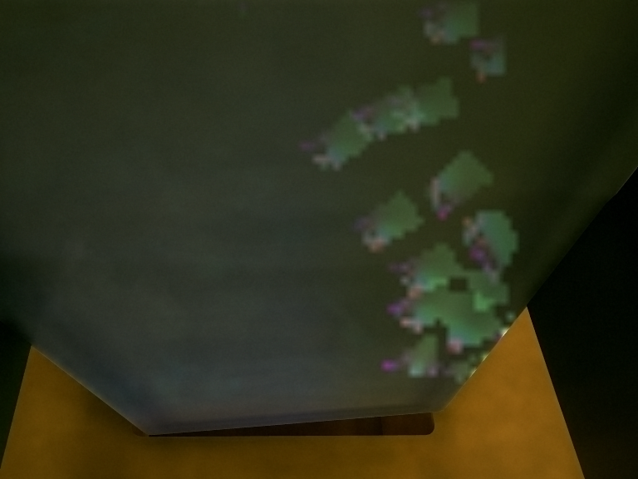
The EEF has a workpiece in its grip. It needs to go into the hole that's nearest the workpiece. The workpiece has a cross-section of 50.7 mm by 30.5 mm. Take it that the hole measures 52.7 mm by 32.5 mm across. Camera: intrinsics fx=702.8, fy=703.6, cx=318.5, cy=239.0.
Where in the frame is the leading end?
(290, 336)
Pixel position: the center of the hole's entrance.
(284, 352)
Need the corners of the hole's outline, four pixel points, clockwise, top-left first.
(147, 278), (409, 285), (436, 435), (130, 436)
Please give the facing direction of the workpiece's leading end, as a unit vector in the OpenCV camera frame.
[0.00, 0.42, 0.91]
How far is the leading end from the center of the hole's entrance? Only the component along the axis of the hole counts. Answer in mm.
9 mm
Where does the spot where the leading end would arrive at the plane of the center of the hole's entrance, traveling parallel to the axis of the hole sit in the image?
(285, 361)
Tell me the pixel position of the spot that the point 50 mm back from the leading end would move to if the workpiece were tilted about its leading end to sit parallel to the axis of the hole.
(334, 116)
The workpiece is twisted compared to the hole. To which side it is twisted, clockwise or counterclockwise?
Counterclockwise
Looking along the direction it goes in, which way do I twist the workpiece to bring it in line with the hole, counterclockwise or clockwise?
Twist it 2° clockwise.
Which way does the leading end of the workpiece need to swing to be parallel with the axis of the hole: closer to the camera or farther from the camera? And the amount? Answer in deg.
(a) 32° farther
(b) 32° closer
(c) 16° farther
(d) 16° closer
d
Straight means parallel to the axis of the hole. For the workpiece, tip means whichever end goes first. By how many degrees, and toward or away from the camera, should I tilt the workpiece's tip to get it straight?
16 degrees, toward the camera.
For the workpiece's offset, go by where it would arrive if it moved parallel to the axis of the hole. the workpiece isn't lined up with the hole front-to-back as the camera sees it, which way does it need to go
back, away from the camera
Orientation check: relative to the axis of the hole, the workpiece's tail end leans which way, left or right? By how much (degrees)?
Left, 5°
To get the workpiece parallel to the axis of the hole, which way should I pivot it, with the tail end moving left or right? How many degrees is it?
Right, 5°
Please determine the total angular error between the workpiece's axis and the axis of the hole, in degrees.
17°
